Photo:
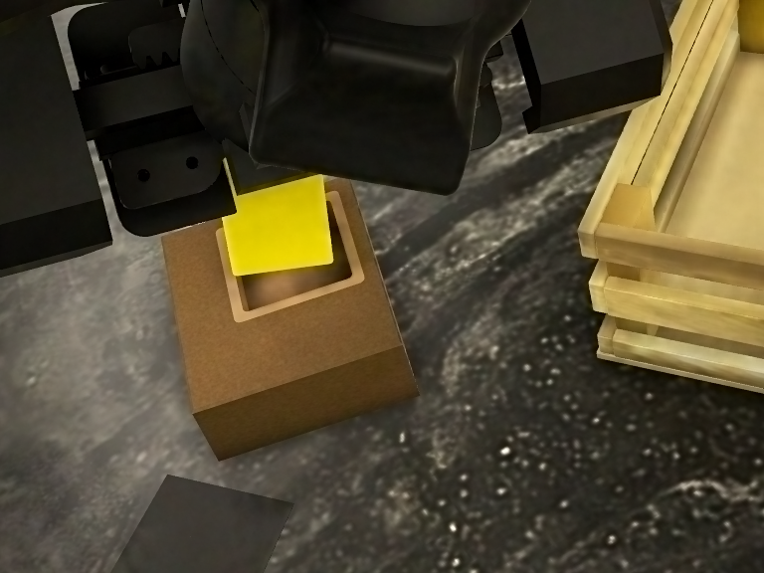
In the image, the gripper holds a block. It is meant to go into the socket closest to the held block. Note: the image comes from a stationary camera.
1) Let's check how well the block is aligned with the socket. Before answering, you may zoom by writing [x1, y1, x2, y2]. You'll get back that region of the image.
[200, 150, 430, 380]
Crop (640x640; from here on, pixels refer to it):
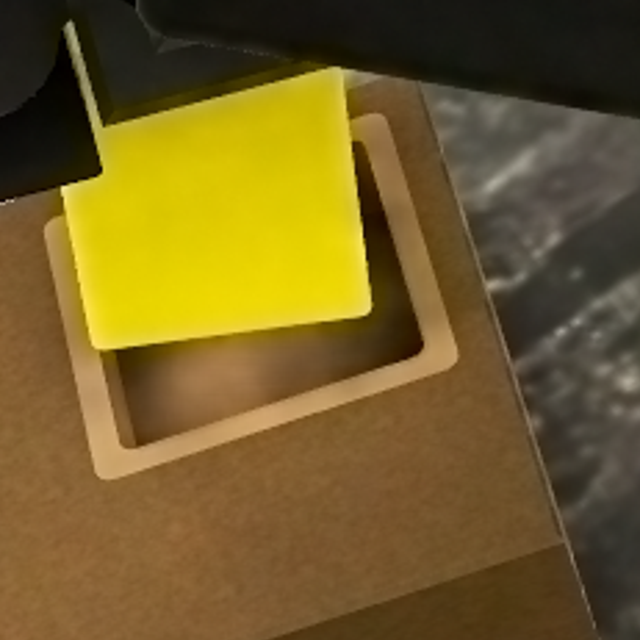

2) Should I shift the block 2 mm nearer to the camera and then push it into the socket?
Not yet. Swing the block's top 10° to the left and 4° nearer to the camera, pivoting on its bottom. Roll it 6° anticlockwise, as seen from its top. Then make that move, and slide it straight in.

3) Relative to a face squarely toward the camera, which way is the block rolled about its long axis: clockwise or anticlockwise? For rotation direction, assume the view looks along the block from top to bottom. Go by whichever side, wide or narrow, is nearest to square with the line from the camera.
clockwise

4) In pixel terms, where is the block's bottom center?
(224, 244)

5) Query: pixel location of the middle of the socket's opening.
(245, 291)

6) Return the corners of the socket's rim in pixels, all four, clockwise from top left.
(72, 232), (362, 136), (426, 352), (121, 453)

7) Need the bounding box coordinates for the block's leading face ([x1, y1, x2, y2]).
[82, 140, 373, 353]

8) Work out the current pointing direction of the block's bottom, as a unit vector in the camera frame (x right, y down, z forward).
[0.07, 0.74, 0.67]

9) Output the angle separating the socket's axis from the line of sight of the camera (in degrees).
44°

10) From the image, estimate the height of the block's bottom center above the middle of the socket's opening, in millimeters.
6 mm

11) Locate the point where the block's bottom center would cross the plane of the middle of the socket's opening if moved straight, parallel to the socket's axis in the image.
(239, 280)

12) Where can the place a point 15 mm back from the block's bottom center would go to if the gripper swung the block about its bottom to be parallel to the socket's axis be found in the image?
(188, 156)
